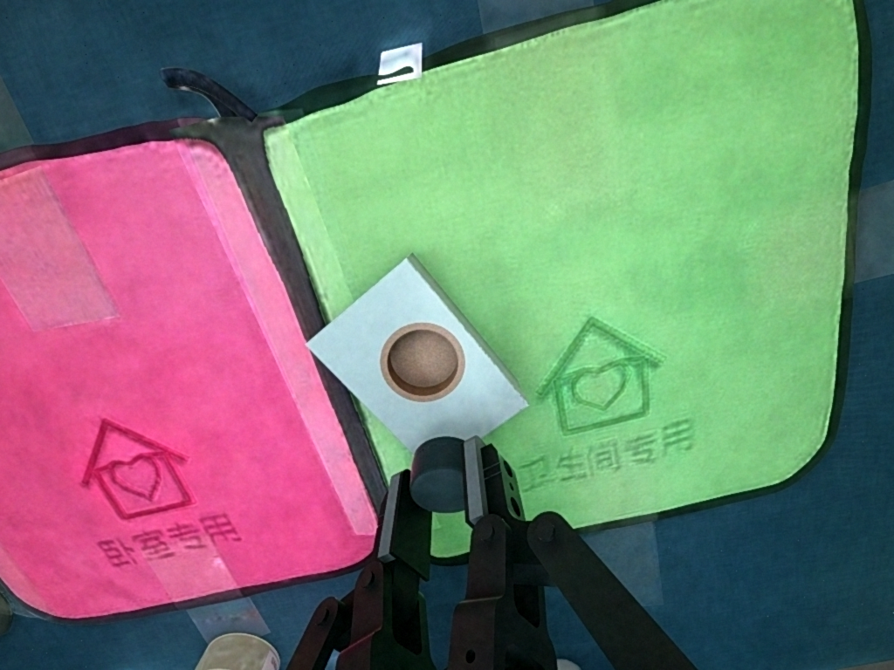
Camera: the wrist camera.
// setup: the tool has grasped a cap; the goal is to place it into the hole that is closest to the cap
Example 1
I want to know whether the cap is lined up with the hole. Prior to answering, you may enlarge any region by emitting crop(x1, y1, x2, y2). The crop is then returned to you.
crop(290, 320, 570, 600)
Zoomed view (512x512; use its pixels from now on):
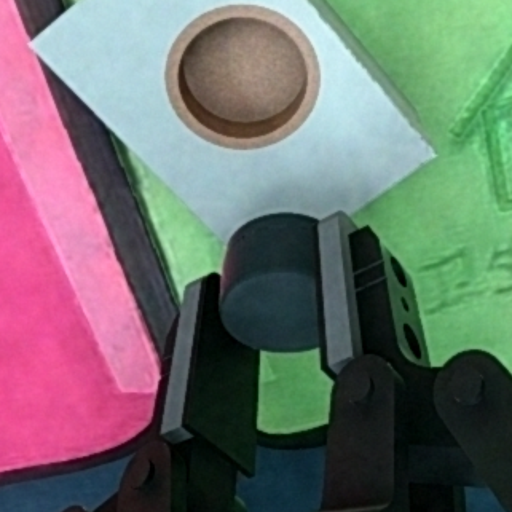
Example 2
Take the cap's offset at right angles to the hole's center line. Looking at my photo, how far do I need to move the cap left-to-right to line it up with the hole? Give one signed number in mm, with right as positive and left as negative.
-13.4 mm
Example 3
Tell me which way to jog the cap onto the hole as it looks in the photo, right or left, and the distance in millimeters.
Left, 13.4 millimeters
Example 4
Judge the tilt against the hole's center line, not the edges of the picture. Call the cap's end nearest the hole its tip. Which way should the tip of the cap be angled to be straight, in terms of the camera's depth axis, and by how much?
Away from the camera, 14°
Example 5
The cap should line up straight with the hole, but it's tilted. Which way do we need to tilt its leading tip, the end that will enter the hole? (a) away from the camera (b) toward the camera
a
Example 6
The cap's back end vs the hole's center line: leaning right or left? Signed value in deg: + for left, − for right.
0
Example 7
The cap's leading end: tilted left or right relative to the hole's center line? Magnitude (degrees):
0°
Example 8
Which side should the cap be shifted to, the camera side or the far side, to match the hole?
The camera side, 32.6 mm.
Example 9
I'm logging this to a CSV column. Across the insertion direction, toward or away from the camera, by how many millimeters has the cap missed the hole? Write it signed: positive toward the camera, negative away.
-32.6
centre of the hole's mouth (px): (242, 79)
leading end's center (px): (285, 253)
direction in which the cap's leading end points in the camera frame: [0.01, -0.51, 0.86]
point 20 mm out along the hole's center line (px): (238, 109)
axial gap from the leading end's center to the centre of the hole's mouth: 30.3 mm
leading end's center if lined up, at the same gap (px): (235, 128)
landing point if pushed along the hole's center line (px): (285, 188)
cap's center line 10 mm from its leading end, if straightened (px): (285, 280)
